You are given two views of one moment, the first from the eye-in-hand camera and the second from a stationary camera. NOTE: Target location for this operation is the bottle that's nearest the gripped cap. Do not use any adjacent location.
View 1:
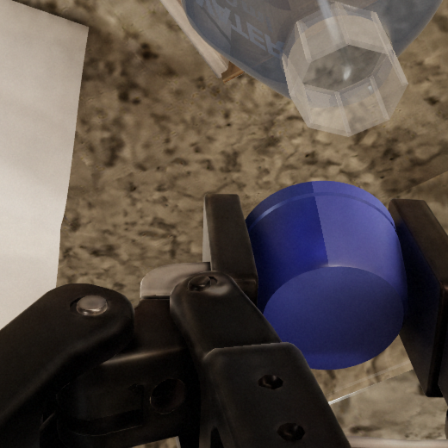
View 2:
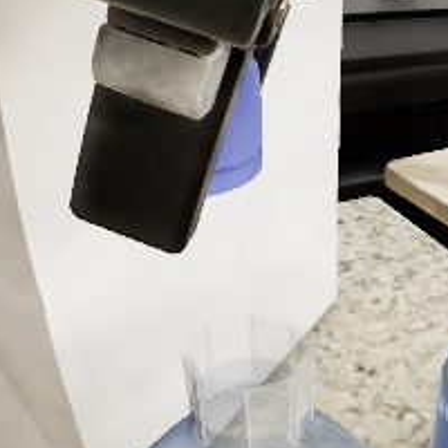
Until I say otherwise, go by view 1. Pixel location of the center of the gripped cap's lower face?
[315, 242]

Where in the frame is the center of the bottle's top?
[348, 89]

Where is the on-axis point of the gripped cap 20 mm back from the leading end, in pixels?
[331, 314]

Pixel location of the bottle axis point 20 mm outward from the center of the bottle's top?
[365, 143]

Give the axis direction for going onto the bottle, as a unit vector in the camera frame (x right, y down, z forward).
[0.00, -0.57, 0.82]

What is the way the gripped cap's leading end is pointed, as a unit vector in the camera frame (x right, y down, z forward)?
[0.01, -0.51, 0.86]

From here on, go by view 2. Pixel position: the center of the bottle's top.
[248, 351]

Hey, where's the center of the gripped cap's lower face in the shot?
[178, 165]

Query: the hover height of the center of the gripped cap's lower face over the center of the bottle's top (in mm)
33.9 mm

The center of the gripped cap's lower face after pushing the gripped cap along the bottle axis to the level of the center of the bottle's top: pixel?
[190, 314]

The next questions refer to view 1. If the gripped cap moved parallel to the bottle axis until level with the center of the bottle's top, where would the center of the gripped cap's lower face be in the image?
[295, 141]

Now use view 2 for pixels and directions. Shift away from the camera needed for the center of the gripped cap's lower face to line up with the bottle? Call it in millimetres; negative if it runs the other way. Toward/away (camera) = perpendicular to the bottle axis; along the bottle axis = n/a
-14.0

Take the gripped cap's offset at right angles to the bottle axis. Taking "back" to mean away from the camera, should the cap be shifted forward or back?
forward

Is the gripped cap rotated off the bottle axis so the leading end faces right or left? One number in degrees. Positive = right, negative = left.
-4
